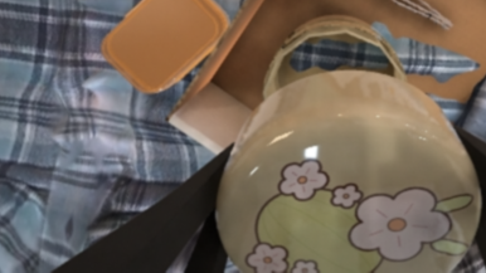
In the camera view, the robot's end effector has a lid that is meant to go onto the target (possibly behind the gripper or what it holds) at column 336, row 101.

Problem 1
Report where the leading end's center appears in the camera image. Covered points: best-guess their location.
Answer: (347, 170)
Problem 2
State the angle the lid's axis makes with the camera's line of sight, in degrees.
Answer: 47.2°
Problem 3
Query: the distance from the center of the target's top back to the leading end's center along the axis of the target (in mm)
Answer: 41 mm
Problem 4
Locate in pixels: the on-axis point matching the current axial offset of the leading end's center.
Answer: (336, 155)
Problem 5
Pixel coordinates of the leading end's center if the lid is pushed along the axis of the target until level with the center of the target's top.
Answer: (343, 112)
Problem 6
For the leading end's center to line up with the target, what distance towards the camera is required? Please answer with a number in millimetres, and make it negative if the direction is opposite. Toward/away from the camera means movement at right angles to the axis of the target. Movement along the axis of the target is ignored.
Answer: 5
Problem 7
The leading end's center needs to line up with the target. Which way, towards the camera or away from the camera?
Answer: Towards
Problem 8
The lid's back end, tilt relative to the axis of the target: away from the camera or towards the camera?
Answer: Away
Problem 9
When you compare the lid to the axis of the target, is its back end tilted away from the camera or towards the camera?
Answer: Away
